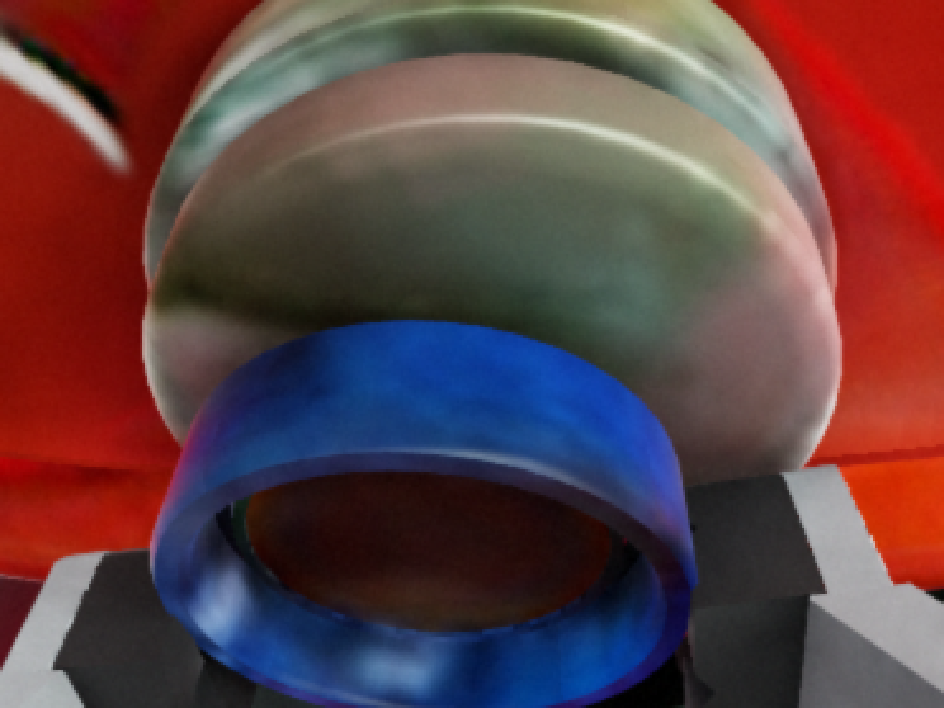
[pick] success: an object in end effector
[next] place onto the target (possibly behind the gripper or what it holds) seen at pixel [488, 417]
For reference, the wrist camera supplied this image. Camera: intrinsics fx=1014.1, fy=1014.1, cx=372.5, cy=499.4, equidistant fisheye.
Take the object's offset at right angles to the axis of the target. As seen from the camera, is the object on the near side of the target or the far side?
far

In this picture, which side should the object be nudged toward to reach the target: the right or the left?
It should be nudged toward the right.
